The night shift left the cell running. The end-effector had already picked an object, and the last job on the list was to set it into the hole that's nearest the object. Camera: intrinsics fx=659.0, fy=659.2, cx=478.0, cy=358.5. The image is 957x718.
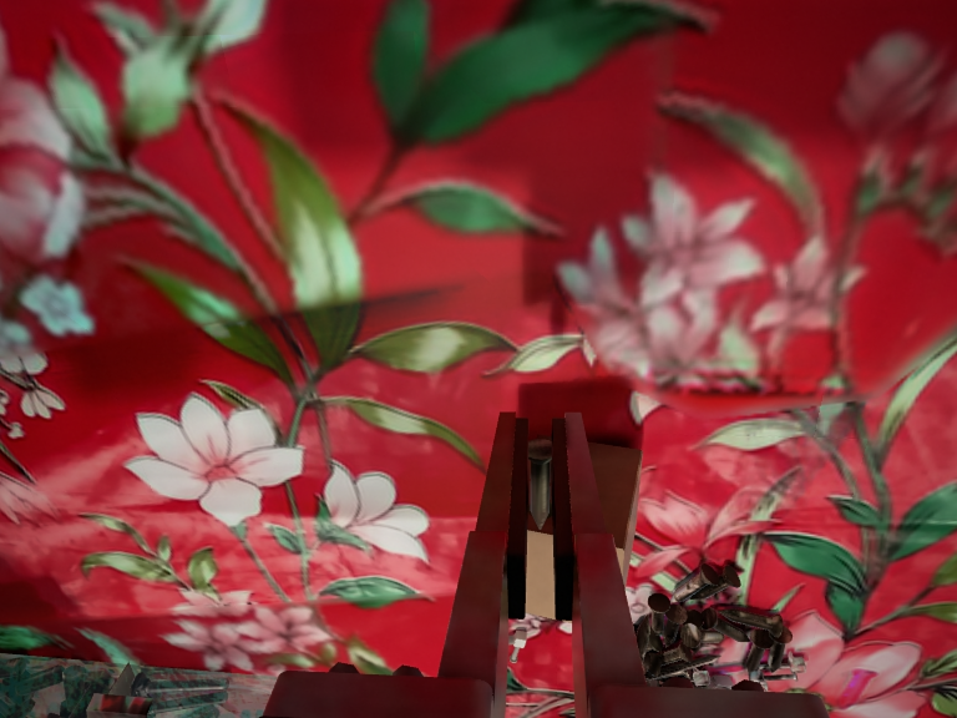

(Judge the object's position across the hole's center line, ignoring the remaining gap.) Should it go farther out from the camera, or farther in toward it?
Farther out from the camera, 15.9 mm.
